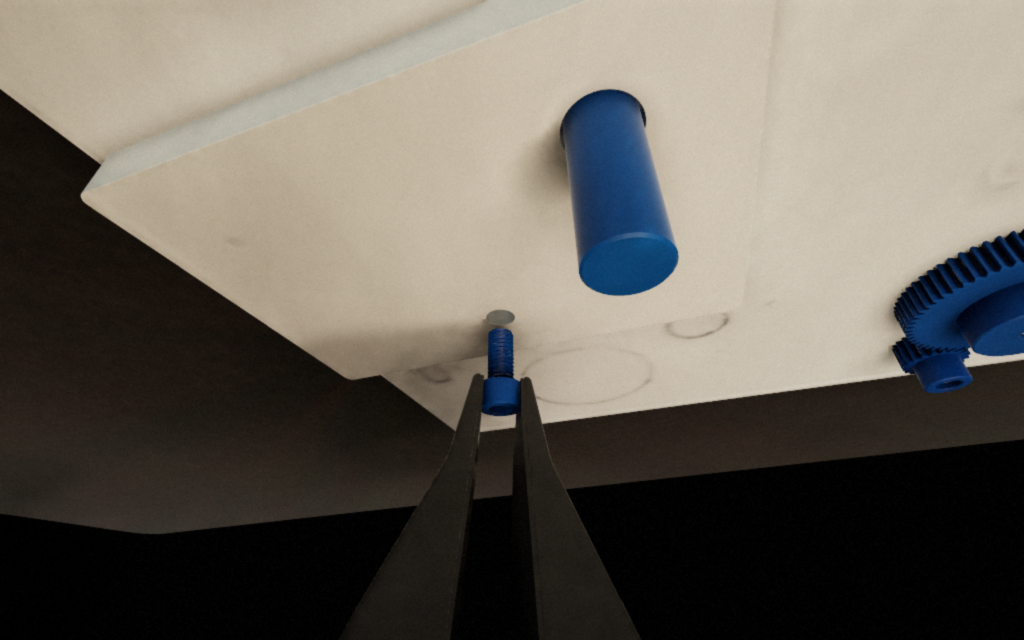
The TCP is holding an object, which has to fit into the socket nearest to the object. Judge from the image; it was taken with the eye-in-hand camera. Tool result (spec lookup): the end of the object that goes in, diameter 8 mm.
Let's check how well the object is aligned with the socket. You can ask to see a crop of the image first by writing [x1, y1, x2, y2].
[420, 300, 590, 470]
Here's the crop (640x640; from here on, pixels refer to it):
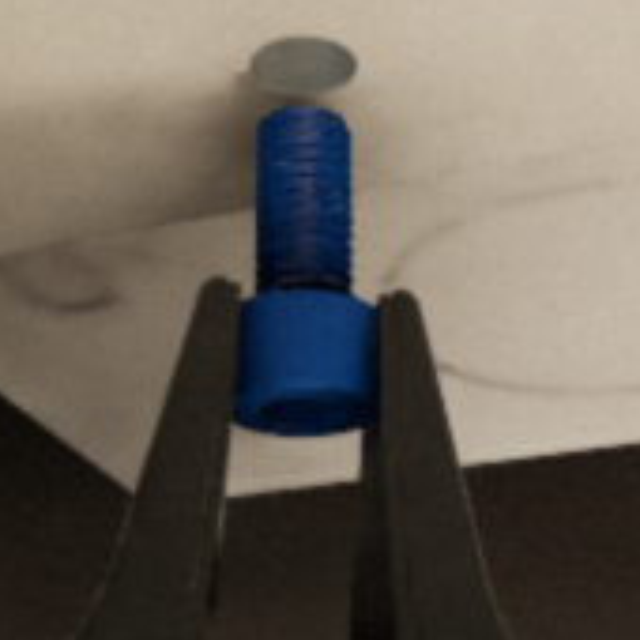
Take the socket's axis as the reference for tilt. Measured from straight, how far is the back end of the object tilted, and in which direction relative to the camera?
3.9°, away from the camera
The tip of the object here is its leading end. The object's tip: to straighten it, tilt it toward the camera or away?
Away, by 3.9°.
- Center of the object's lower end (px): (304, 128)
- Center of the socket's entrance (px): (303, 67)
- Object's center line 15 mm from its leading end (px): (303, 292)
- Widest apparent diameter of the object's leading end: 94 px
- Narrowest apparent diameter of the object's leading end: 43 px
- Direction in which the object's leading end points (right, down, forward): [-0.01, -0.87, 0.49]
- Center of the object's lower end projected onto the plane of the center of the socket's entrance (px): (304, 65)
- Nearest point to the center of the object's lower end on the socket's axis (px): (303, 130)
